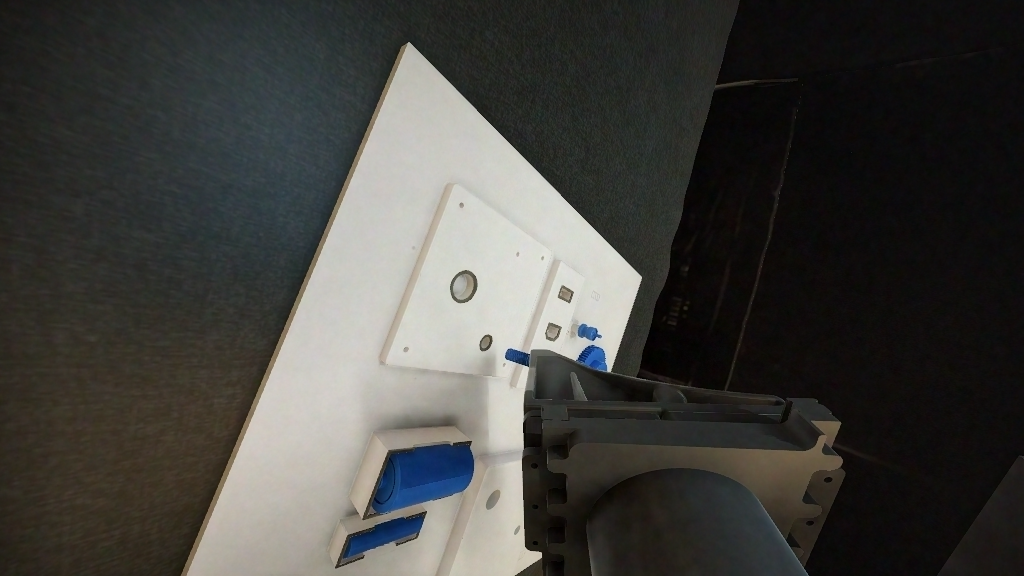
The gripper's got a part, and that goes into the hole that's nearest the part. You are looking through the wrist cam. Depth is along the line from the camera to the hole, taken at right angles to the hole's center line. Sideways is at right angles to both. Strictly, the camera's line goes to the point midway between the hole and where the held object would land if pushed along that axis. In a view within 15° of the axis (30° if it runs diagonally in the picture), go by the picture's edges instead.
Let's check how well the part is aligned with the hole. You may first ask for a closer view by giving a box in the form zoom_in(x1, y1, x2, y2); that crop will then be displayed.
zoom_in(480, 290, 580, 390)
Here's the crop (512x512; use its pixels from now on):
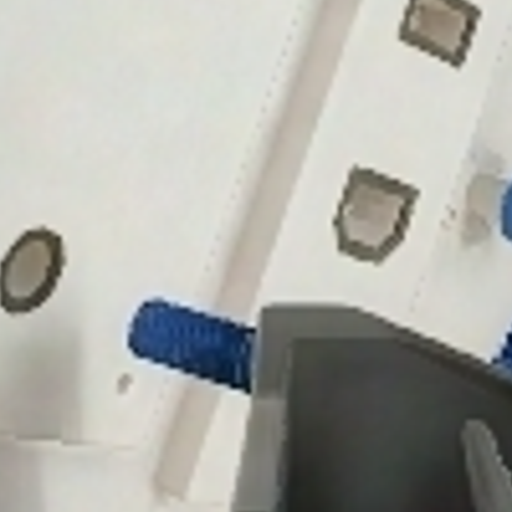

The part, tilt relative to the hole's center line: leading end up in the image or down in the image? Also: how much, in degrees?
7 degrees down

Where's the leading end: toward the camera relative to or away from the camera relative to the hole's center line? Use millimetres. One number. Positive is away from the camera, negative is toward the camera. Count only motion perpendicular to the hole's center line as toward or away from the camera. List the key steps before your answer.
Leading end at [145, 326], hole at [30, 270]
Gap along the axis ≈ 22.7 mm
Pushed straight in, it lands at [31, 271]
Its miss has a component of 0.6 px away from the camera
Scale that way ≈ 4.78 px/mm
Offset = 0.6 / 4.78 = 0.1 mm
Answer: 0.1
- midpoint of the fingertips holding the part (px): [311, 356]
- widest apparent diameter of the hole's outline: 64 px
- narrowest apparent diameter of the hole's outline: 42 px
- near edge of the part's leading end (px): [131, 319]
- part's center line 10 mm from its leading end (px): [210, 347]
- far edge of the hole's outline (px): [49, 280]
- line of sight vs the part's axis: 61 degrees
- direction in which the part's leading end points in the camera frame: [-0.84, -0.16, 0.52]
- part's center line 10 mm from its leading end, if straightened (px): [201, 354]
